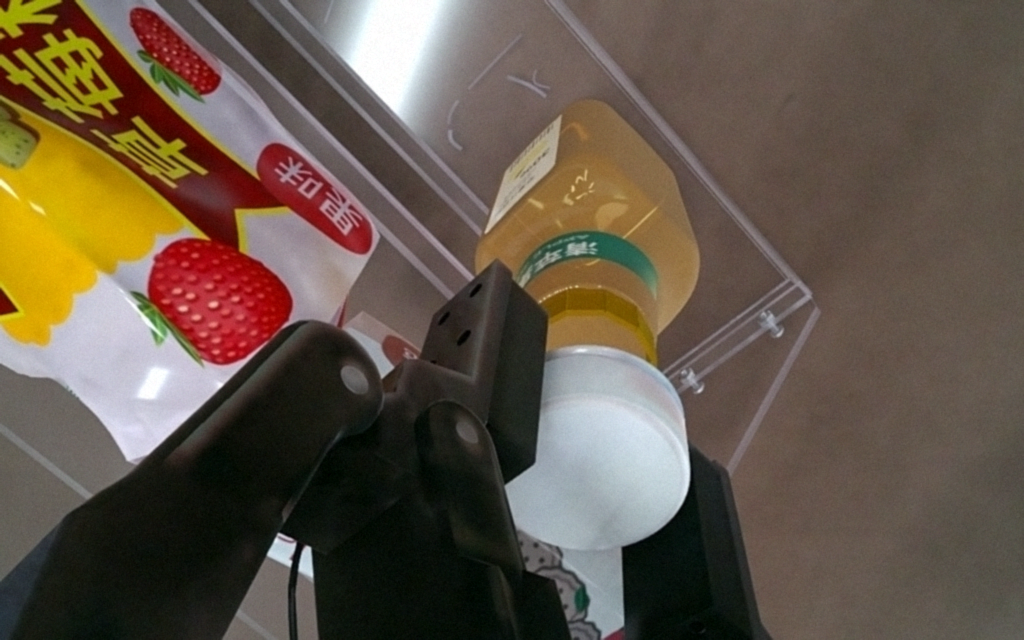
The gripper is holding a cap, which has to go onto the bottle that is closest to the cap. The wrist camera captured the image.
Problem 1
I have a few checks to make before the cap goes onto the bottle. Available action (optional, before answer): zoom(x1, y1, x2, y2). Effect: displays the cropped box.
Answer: zoom(420, 190, 780, 550)
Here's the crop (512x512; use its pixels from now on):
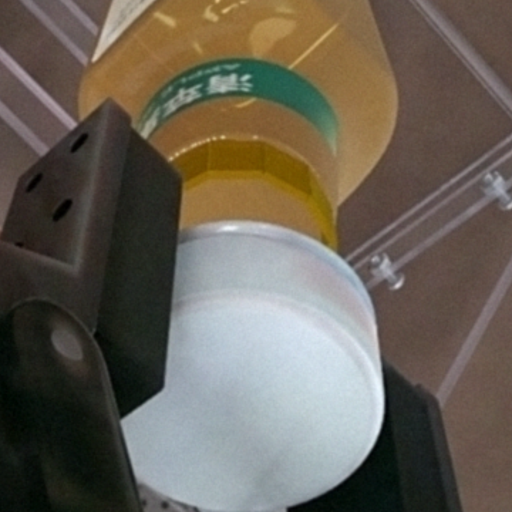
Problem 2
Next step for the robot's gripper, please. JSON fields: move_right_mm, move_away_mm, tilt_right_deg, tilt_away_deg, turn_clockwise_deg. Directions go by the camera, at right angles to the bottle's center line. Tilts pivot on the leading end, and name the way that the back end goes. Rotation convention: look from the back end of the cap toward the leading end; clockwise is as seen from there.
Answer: {"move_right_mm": -0.5, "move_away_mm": 0.3, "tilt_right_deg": 0, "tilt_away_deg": -6, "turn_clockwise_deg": 0}
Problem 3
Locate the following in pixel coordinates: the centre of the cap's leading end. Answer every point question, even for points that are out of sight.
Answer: [237, 333]
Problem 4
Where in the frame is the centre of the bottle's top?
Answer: [235, 262]
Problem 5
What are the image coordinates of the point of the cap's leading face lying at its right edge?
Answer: [375, 336]
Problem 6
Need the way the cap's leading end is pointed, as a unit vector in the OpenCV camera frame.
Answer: [0.09, -0.51, 0.85]
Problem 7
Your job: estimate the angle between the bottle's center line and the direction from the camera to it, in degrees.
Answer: 29
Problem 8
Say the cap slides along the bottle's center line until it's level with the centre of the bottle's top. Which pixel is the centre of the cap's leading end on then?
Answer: [237, 260]
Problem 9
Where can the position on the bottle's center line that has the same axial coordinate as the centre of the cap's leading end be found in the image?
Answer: [234, 334]
